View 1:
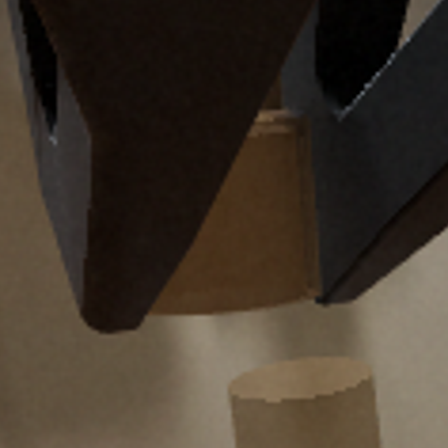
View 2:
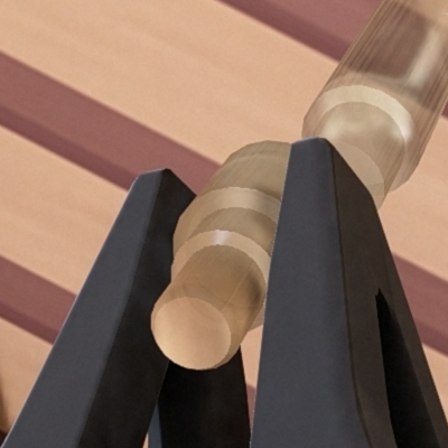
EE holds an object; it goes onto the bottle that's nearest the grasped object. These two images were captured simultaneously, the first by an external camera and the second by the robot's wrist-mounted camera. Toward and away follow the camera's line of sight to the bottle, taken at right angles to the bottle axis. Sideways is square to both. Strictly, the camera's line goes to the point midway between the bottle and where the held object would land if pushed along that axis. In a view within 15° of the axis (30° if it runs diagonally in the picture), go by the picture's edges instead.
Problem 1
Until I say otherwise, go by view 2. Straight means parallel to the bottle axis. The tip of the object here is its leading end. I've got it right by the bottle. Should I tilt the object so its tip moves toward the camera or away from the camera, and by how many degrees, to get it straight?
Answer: Tip toward the camera, 6.4°
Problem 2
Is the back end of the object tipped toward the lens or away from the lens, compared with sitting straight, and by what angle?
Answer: Toward the lens, 6.4°
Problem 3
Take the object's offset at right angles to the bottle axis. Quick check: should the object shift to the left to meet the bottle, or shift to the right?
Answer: It should shift to the right.
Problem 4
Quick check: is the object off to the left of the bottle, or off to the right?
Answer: It's off to the left.
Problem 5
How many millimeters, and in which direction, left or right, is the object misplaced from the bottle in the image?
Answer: 4.4 mm, left
